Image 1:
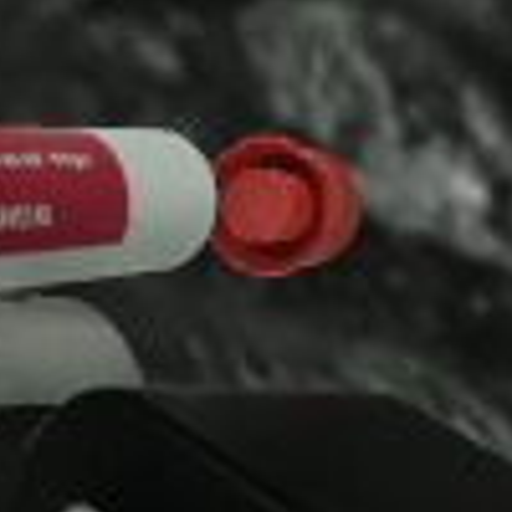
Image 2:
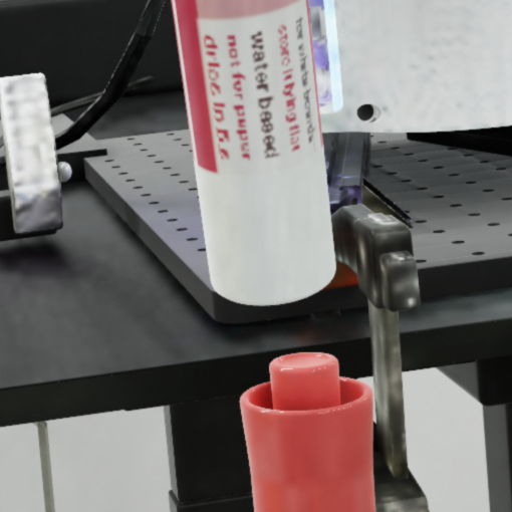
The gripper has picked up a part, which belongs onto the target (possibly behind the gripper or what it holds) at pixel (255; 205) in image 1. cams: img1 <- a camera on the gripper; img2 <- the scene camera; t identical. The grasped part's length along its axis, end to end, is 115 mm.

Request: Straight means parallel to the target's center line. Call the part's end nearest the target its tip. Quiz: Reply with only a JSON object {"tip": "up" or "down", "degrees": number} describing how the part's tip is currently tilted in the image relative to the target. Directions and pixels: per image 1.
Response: {"tip": "up", "degrees": 3}
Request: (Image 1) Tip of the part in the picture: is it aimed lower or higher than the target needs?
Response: higher
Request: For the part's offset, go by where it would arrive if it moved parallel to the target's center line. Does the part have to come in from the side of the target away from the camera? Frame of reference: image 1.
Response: Yes
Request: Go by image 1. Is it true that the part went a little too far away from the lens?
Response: Yes
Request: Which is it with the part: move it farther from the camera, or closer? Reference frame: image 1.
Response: Move it closer to the camera, 8 mm.
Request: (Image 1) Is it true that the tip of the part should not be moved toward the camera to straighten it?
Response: Yes
